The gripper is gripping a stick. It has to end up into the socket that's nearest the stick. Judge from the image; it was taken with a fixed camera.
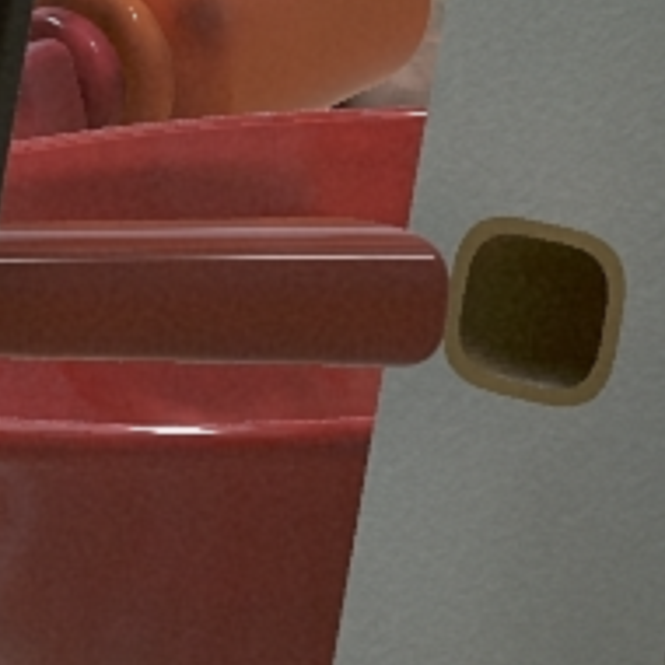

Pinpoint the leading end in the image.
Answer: (400, 292)
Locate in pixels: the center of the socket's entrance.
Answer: (532, 311)
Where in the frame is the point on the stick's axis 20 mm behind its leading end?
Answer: (239, 294)
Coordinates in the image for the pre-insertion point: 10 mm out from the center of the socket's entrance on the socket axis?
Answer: (456, 301)
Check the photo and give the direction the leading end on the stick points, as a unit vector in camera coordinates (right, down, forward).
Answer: [0.78, -0.01, 0.63]
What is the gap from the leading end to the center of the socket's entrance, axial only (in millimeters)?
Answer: 15.9
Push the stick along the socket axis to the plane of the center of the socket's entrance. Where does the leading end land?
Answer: (522, 308)
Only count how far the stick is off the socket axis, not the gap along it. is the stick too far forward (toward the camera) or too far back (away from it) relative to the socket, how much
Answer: too far back, 1.6 mm
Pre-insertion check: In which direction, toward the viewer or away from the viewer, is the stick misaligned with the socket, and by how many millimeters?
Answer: Away from the viewer, 1.6 mm
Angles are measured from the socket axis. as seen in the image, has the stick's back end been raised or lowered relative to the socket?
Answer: it's been lowered.
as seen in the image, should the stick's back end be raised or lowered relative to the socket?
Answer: it should be raised.
